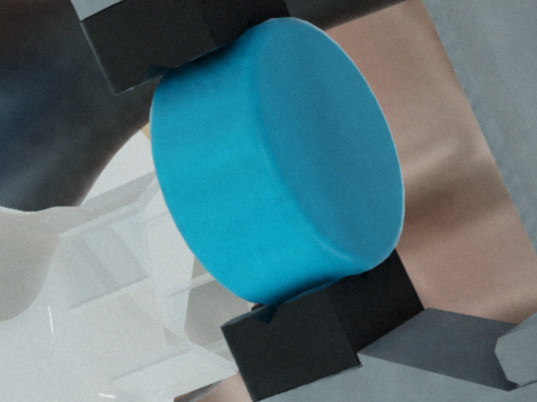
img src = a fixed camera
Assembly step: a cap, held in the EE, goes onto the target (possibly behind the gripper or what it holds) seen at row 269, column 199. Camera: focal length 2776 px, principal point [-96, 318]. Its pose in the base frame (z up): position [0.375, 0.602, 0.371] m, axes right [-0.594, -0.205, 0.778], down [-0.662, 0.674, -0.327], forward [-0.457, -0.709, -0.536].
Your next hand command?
Tilt the cap's tail end 5 degrees away from the camera, pivoting on its leading end. Move the cap 8.1 mm down in the image and 5.4 mm toward the camera. Then slide it straight on.
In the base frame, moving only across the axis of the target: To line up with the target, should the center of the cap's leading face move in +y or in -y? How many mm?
+y, 9.0 mm
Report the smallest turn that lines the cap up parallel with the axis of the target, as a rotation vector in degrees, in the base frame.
[4, -3, 0]
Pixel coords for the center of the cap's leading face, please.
[226, 183]
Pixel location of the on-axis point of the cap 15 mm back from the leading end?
[332, 138]
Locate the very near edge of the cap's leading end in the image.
[162, 208]
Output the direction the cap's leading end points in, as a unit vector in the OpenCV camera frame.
[-0.73, 0.31, 0.60]
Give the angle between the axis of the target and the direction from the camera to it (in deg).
64 degrees
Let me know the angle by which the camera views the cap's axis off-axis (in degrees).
60 degrees
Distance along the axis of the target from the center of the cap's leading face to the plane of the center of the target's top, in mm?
5.0 mm
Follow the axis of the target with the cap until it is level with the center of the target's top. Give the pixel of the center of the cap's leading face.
[191, 198]
